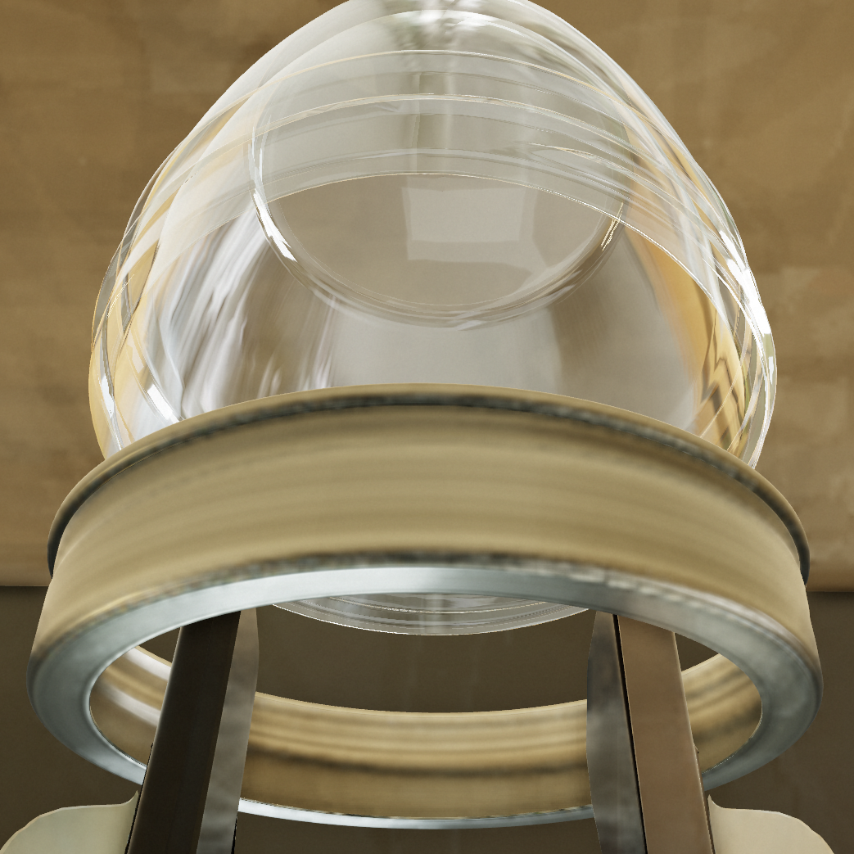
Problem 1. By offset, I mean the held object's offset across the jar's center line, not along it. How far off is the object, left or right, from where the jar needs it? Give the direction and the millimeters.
0.8 mm right

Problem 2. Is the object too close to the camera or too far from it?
Too far

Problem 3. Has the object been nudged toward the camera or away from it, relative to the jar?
Away from it

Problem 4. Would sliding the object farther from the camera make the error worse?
Yes

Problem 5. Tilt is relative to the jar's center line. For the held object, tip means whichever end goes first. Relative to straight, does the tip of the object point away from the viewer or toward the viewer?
toward

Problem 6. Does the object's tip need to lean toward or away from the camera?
It needs to lean away from the camera.
